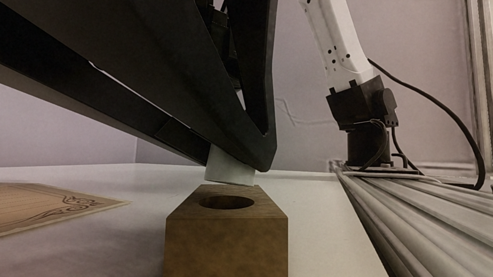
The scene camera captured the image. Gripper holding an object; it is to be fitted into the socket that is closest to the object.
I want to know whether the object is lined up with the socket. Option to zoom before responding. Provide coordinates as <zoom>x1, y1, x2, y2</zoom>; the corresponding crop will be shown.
<zoom>160, 140, 260, 240</zoom>
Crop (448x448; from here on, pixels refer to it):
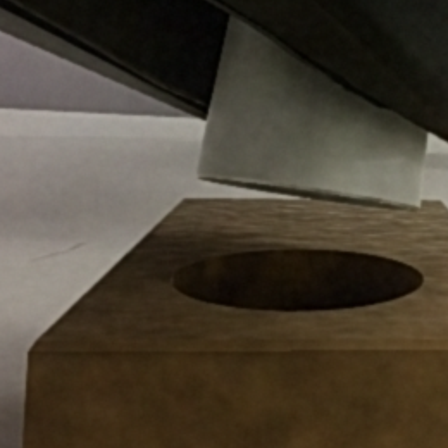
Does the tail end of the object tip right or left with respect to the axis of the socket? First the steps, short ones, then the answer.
Leading end at [307, 195]
10 mm back along its center line: [326, 82]
If it were straight, that would be at [311, 80]
The difference has a component of 15.3 px right
At about 11.19 px/mm, that's 15.3 / 11.19 = 1.4 mm
Its tail end leans asin(1.4 / 10) = 8° that way, so its leading end points left
=> right
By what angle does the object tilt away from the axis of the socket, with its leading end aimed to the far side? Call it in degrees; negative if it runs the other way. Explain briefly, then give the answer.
If it were straight, the object would be seen about 82° from end-on
It's seen about 92° from end-on
Its tail end leans 92 - 82 = 10° to the far side, so its leading end points to the near side
=> -10
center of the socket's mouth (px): [299, 275]
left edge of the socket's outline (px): [172, 275]
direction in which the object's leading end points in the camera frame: [-0.14, 0.95, -0.28]
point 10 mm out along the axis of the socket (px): [302, 158]
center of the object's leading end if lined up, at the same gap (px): [301, 194]
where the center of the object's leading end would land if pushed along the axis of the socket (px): [305, 275]
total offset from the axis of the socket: 0.5 mm
